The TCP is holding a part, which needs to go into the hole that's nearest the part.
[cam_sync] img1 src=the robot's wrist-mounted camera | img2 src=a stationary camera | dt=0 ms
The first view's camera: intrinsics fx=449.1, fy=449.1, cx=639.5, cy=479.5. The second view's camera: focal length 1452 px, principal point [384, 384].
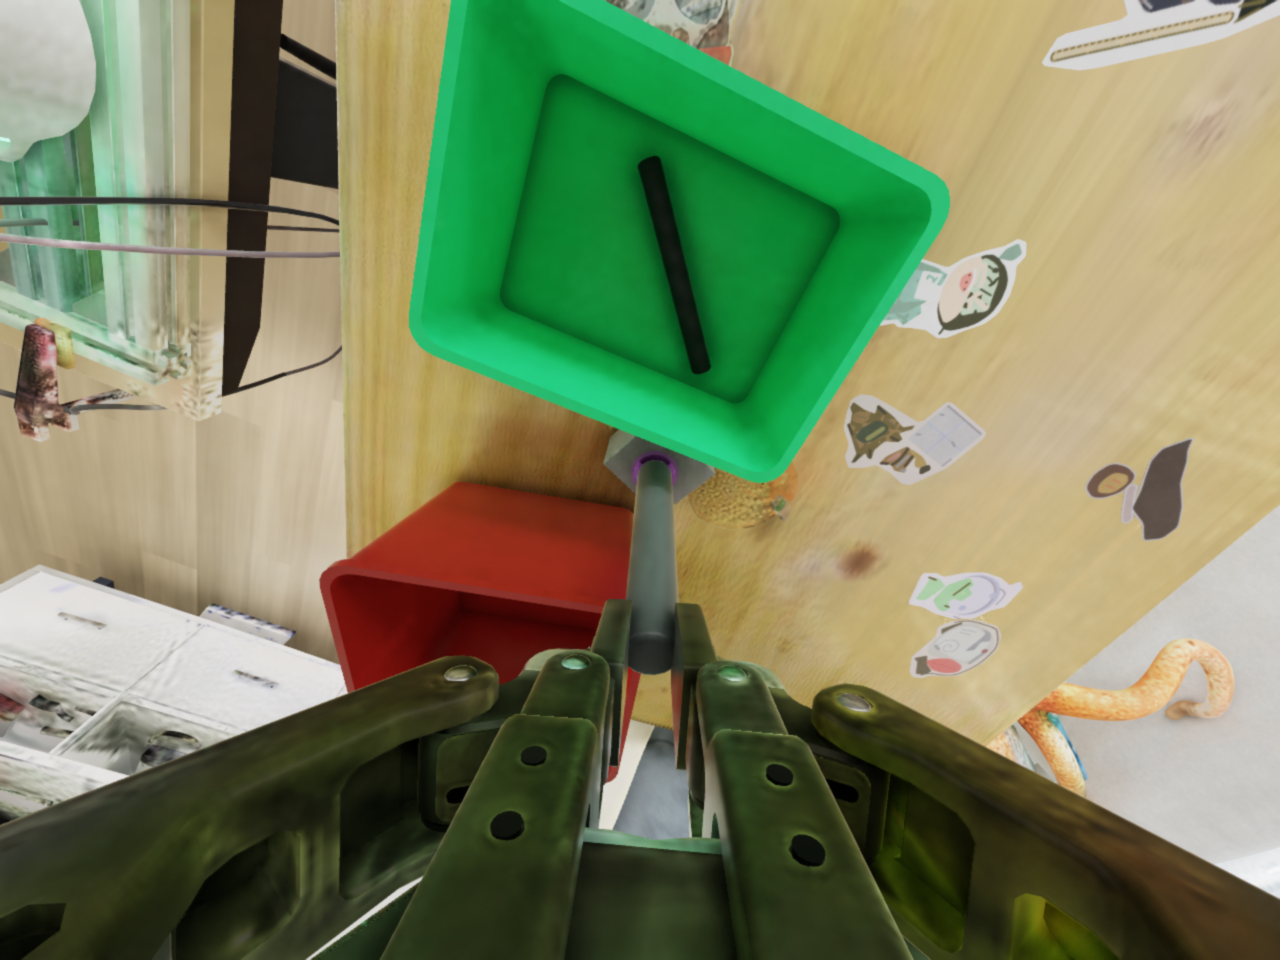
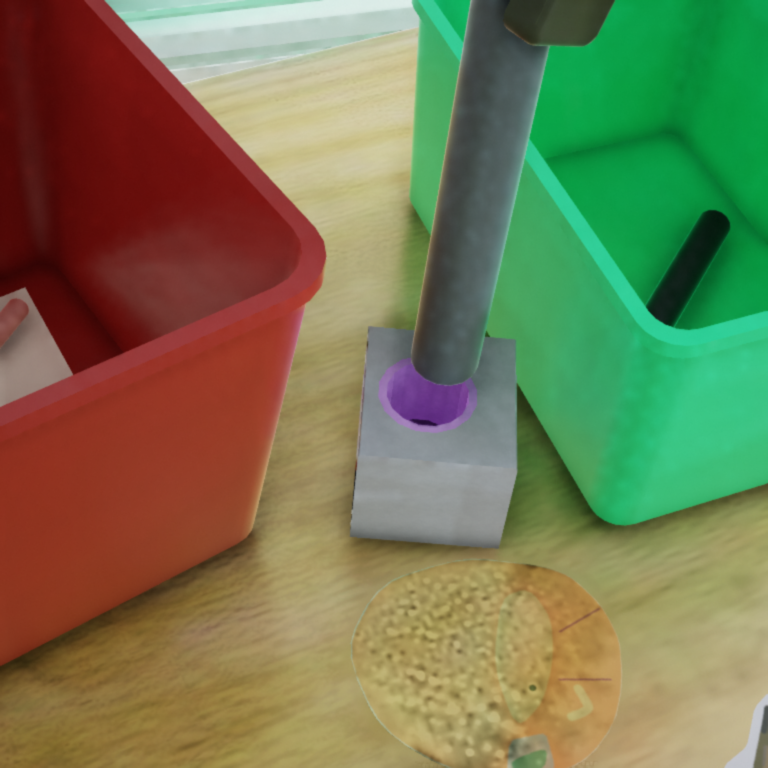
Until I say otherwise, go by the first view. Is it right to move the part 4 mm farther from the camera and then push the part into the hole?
Yes. It's already straight, so go ahead.
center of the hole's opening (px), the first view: [654, 472]
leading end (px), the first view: [654, 473]
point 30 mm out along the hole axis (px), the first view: [653, 505]
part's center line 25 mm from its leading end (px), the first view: [654, 500]
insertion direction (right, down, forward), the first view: [0.05, -0.48, 0.87]
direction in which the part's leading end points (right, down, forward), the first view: [0.04, -0.46, 0.89]
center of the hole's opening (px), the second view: [427, 393]
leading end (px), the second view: [443, 363]
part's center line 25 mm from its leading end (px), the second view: [458, 288]
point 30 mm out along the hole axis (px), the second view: [441, 306]
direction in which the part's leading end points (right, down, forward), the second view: [-0.10, 0.65, 0.75]
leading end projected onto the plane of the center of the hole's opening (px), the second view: [439, 385]
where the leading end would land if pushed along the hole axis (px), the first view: [655, 466]
